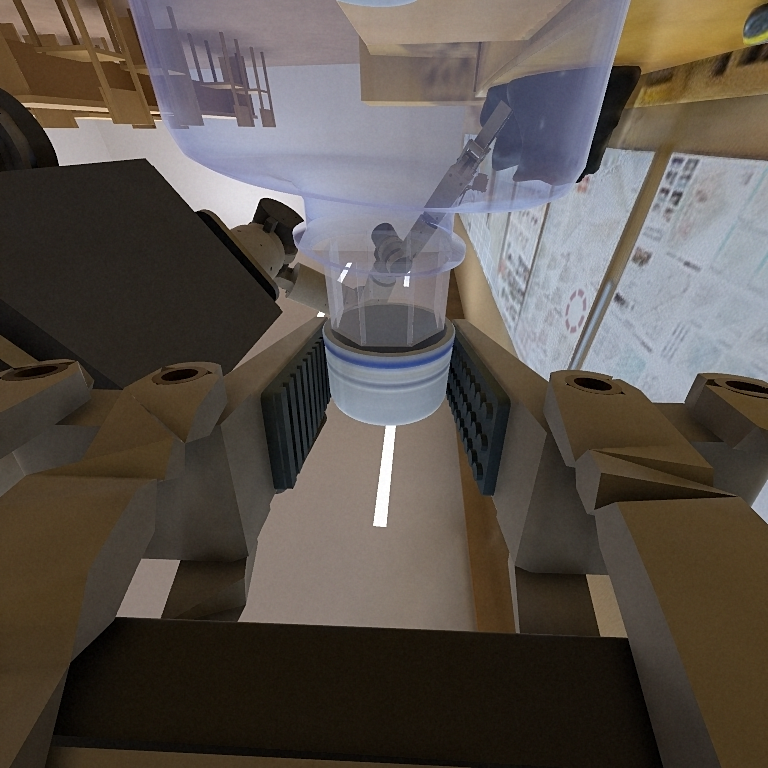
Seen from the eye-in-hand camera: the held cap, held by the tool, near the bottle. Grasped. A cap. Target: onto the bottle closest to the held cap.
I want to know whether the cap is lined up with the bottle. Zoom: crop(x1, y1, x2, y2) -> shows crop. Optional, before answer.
crop(300, 250, 510, 460)
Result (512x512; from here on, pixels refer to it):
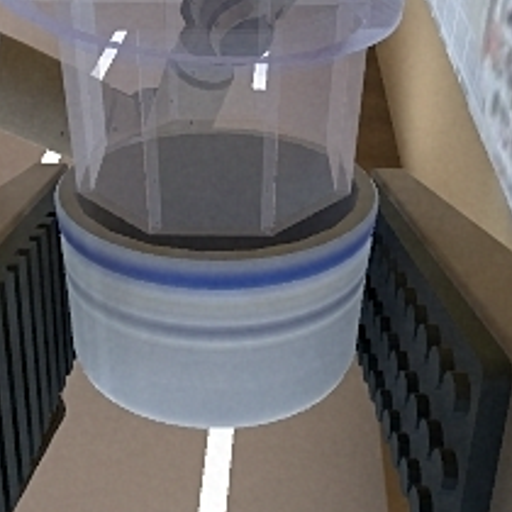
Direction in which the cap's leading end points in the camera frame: [0.00, -0.83, -0.56]
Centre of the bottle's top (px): [216, 167]
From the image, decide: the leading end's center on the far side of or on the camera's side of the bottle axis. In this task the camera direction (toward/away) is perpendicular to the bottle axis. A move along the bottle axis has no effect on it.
Far side
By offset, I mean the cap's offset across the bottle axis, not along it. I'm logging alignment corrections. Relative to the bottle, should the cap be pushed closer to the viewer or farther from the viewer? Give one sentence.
It should be pushed closer to the viewer.
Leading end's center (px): [216, 183]
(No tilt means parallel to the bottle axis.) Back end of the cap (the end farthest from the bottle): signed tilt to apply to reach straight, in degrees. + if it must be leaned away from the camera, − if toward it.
3.7°
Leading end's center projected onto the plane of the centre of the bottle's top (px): [216, 160]
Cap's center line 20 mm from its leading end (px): [214, 338]
